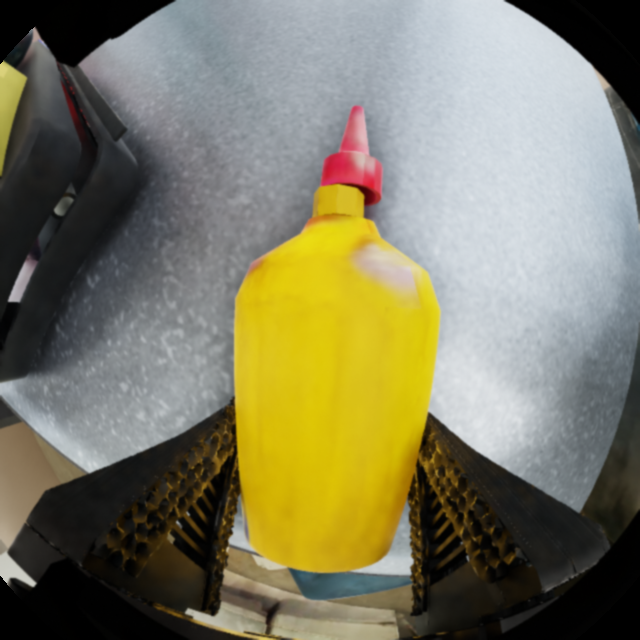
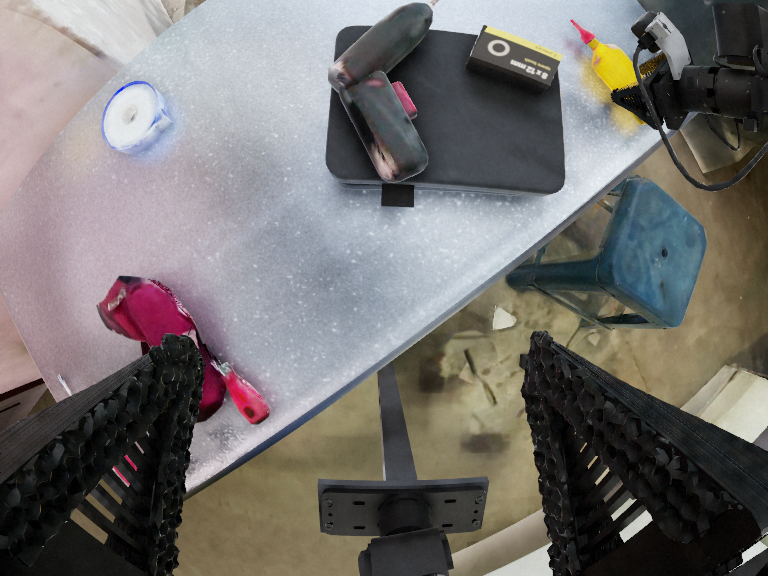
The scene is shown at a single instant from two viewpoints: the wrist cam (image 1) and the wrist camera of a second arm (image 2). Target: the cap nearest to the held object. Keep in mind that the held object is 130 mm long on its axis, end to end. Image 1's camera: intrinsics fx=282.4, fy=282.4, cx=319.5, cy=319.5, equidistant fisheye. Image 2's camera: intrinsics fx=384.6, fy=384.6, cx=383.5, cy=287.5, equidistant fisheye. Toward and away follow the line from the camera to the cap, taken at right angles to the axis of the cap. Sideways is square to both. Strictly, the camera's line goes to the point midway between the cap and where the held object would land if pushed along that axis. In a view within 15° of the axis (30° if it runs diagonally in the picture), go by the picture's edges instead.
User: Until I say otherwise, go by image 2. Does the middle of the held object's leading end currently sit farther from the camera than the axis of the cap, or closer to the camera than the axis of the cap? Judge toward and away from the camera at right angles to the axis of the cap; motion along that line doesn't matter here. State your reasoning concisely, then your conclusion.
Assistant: Image 2: leading end at (591, 41), cap at (590, 40)
Image 1: leading end at (339, 194), cap at (350, 195)
Let g be the gap along the axis, d the offset away from image 2's camera, and s the offset to the right in image 2
s ≈ -0.2 mm
In image 2 it looks 1.2 mm out along the axis: 1.0 g + 0.06 d = 1.2
In image 1 it looks -3.5 mm across the axis (right is positive): 0.73 d + 0.68 s = -3.5
Solving: g = 1.5 mm, d = -4.6 mm
Final answer: closer
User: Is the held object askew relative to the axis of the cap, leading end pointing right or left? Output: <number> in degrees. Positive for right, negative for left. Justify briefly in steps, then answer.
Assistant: Leading end at (591, 41)
50 mm back along its center line: (616, 69)
If it were straight, that would be at (615, 70)
The difference has a component of 0.7 px right
At about 0.67 px/mm, that's 0.7 / 0.67 = 1.0 mm
Its tail end leans asin(1.0 / 50) = 1° that way, so its leading end points left
Final answer: -1
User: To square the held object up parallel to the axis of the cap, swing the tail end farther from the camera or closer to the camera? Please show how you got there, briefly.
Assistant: If it were straight, the held object would be seen about 87° from end-on
It's seen about 90° from end-on
Its tail end leans 90 - 87 = 3° farther from the camera, so its leading end points closer to the camera
Final answer: closer
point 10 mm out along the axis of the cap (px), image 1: (347, 224)
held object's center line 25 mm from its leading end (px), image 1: (334, 273)
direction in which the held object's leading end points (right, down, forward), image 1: [0.07, -1.00, -0.05]
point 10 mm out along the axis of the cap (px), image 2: (595, 45)
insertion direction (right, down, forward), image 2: [-0.65, -0.75, -0.09]
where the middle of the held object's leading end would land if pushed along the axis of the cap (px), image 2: (590, 40)
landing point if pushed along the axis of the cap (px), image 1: (339, 190)
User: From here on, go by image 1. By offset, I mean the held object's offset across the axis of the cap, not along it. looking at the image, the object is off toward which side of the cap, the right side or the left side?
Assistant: the left side
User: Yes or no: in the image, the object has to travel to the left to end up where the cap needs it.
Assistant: No
